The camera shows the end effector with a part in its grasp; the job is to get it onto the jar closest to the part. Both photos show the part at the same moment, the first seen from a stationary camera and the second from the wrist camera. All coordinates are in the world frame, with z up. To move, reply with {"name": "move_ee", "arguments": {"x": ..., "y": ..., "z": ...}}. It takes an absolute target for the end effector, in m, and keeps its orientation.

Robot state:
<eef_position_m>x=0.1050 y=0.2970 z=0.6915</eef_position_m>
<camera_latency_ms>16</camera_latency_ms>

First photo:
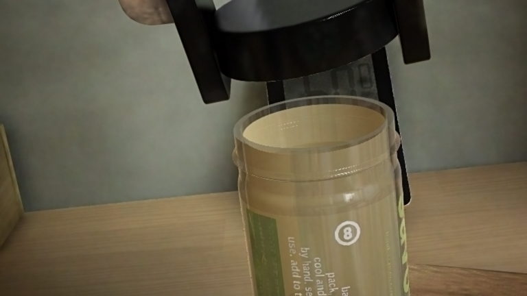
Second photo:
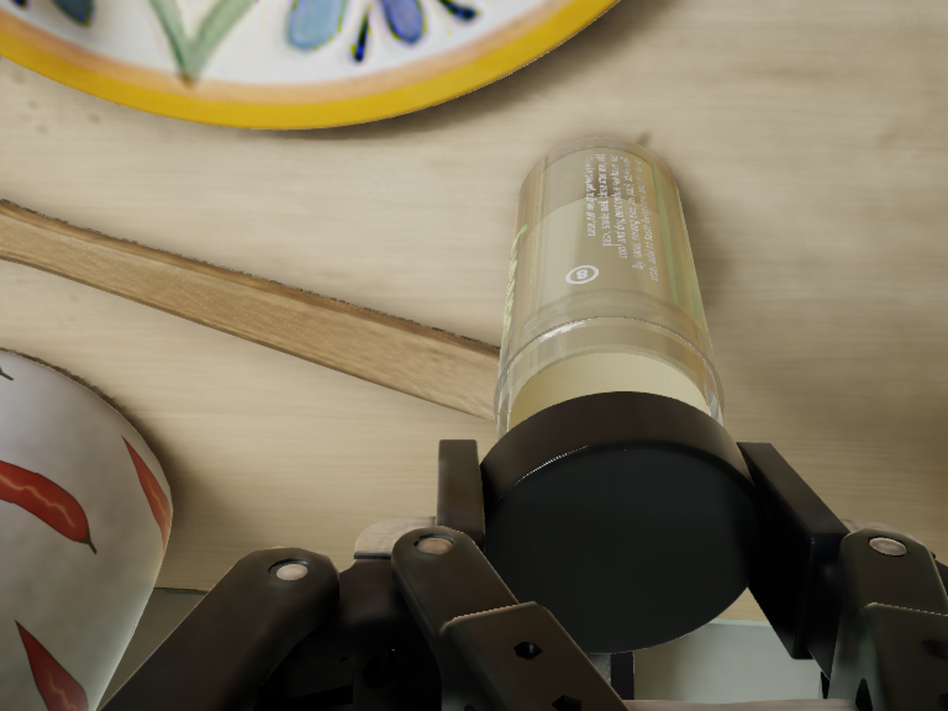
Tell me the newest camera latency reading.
16 ms
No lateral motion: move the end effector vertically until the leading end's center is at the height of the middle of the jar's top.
{"name": "move_ee", "arguments": {"x": 0.1050, "y": 0.2970, "z": 0.6682}}
